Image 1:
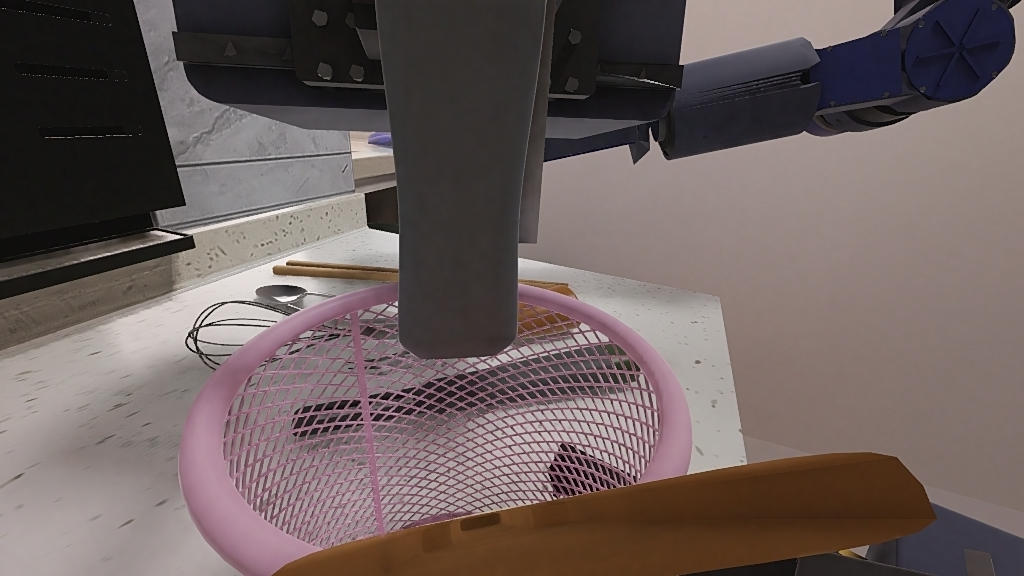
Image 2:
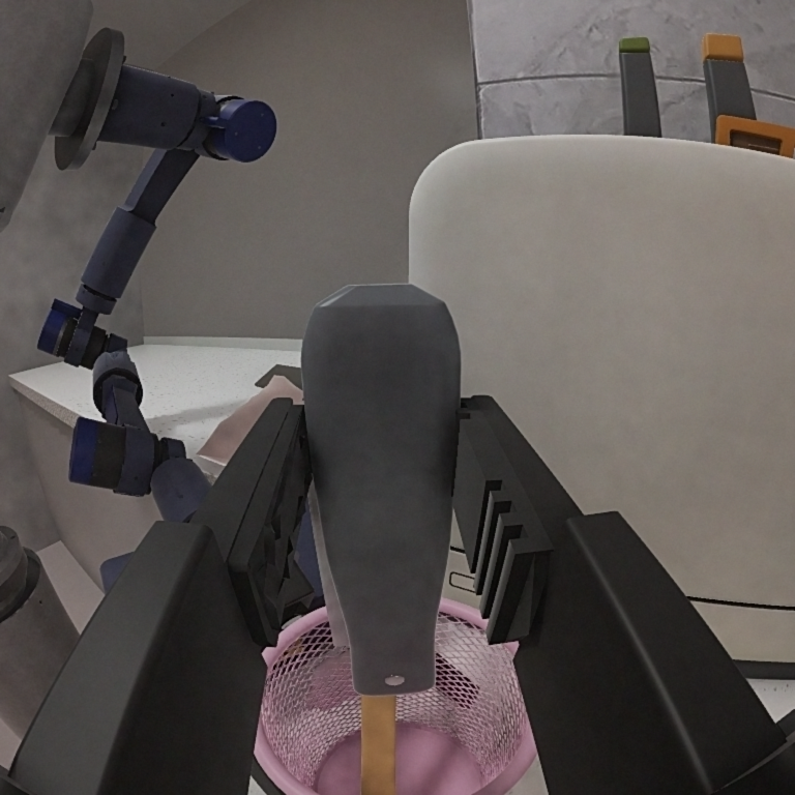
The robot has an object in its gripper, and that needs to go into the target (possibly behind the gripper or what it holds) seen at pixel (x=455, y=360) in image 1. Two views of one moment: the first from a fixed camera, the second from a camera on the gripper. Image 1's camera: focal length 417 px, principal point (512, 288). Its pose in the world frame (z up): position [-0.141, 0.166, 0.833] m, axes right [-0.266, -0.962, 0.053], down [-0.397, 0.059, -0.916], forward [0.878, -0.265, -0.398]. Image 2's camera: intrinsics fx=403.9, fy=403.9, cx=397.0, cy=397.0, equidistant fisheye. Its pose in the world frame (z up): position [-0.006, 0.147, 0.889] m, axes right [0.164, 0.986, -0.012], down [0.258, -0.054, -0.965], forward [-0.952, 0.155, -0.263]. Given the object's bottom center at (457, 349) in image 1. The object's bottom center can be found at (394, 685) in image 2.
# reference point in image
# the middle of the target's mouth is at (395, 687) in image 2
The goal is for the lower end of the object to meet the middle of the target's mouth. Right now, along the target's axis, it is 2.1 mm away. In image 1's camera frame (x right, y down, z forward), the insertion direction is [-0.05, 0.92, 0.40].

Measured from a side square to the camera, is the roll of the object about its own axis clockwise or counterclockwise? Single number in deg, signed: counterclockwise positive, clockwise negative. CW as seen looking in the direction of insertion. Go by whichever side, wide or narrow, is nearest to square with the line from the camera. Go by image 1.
4

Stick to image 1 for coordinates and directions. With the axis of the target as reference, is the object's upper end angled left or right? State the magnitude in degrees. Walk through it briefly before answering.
Bottom at (457, 349)
50 mm back along its center line: (461, 55)
If it were straight, that would be at (458, 53)
The difference has a component of 3.1 px right
At about 6.85 px/mm, that's 3.1 / 6.85 = 0.5 mm
Its upper end leans asin(0.5 / 50) = 1° that way, so its bottom points left
=> Right, 1°

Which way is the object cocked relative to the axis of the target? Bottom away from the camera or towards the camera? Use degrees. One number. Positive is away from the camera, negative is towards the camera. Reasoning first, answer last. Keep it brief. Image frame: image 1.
Bottom at (457, 349)
50 mm back along its center line: (461, 55)
If it were straight, that would be at (458, 53)
The difference has a component of 1.7 px away from the camera
At about 0.73 px/mm, that's 1.7 / 0.73 = 2.3 mm
Its upper end leans asin(2.3 / 50) = 3° that way, so its bottom points towards the camera
=> -3

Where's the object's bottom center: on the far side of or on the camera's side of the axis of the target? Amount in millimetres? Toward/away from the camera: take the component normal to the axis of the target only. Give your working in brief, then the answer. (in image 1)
Image 1: bottom at (457, 349), target at (455, 360)
Image 2: bottom at (394, 685), target at (395, 687)
Let g be the gap along the axis, d the offset away from image 1's camera, and s the offset to the right in image 1
s ≈ 0.4 mm
In image 1 it looks 2.1 mm out along the axis: 0.84 g + 0.55 d = 2.1
In image 2 it looks 0.8 mm out along the axis: 0.55 g - 0.83 d + 0.01 s = 0.8
Solving: g = 2.2 mm, d = 0.5 mm
=> Far side, 0.5 mm
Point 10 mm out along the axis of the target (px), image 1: (455, 313)
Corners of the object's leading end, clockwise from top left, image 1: (408, 340), (502, 337), (509, 358), (406, 362)
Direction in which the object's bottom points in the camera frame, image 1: [-0.06, 0.93, 0.35]
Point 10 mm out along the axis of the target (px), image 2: (395, 668)
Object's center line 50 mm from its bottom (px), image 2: (387, 555)
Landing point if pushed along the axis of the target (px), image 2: (394, 689)
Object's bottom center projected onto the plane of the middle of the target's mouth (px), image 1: (457, 358)

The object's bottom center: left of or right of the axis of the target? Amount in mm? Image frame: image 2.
Left, 0.4 mm
